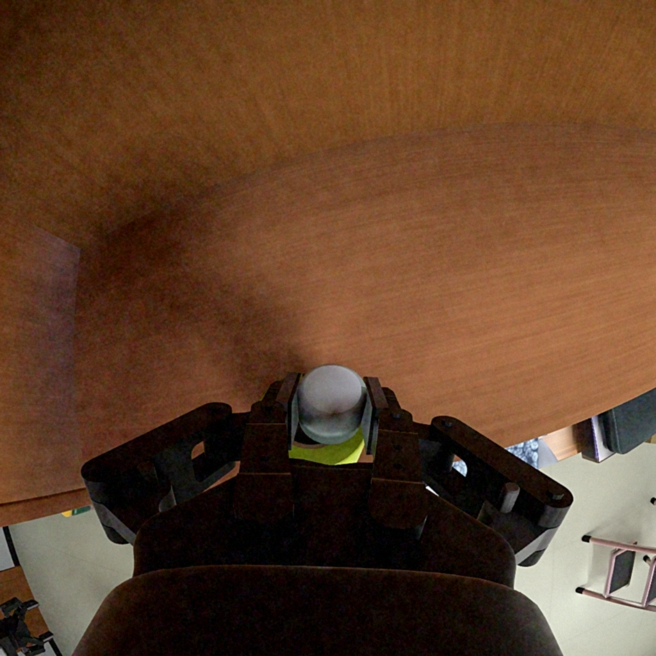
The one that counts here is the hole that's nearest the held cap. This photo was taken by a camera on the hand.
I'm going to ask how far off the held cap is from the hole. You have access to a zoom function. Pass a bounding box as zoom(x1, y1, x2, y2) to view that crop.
zoom(250, 310, 440, 500)
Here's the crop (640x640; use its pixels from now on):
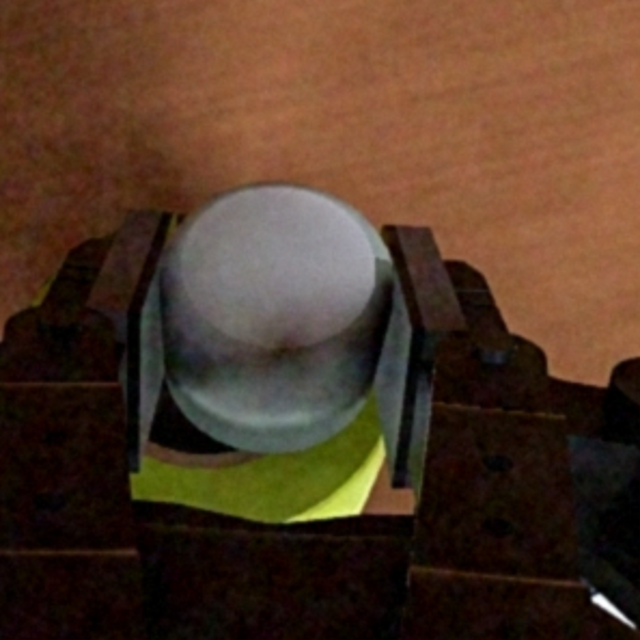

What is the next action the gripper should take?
Move the held cap 9 mm left and 1 mm to the far side. Then guide it straight in.
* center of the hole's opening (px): (204, 360)
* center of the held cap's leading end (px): (269, 357)
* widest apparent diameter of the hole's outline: 212 px
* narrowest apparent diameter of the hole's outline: 179 px
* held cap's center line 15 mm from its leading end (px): (275, 301)
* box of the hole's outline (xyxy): [98, 274, 310, 454]
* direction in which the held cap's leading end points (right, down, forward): [-0.04, 0.71, 0.70]
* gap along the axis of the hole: 4 mm
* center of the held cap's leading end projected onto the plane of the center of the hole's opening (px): (268, 370)
